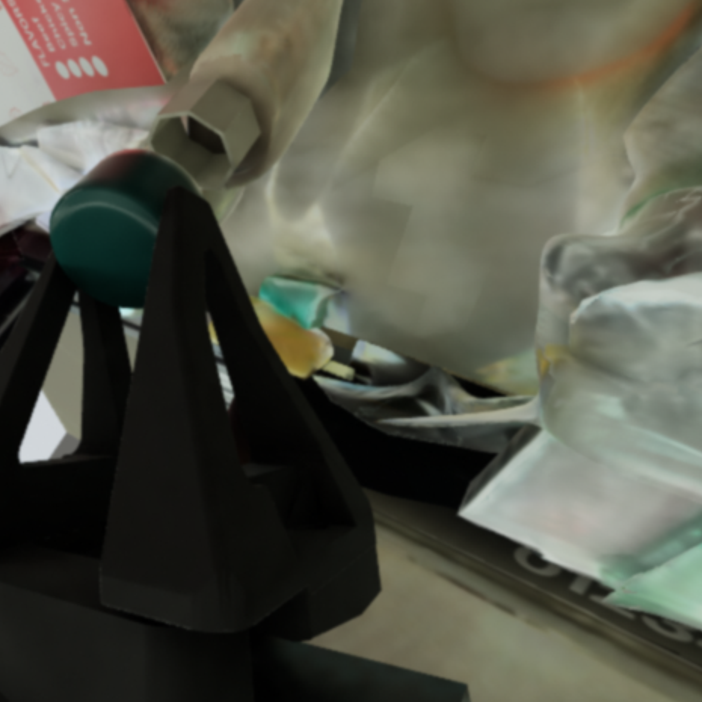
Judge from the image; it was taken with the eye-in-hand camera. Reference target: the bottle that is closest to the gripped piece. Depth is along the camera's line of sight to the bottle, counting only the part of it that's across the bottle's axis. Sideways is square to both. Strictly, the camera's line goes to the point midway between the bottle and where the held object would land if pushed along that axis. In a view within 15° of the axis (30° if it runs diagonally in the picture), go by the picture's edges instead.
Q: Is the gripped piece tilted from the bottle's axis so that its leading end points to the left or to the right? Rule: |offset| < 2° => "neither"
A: neither
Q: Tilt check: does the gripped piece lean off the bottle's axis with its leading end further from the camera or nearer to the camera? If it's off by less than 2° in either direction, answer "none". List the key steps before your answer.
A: If it were straight, the gripped piece would be seen about 54° from end-on
It's seen about 38° from end-on
Its tail end leans 54 - 38 = 16° nearer to the camera, so its leading end points further from the camera
Answer: further
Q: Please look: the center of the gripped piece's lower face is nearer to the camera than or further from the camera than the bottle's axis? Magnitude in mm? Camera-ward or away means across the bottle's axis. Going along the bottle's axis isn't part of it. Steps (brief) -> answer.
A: Leading end at [144, 209], bottle at [189, 153]
Gap along the axis ≈ 26.3 mm
Pushed straight on, it lands at [189, 154]
Its miss has a component of 0.2 px further from the camera
Scale that way ≈ 2.34 px/mm
Offset = 0.2 / 2.34 = 0.1 mm
Answer: further, 0.1 mm
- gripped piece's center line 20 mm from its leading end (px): [113, 249]
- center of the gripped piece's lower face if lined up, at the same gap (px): [144, 208]
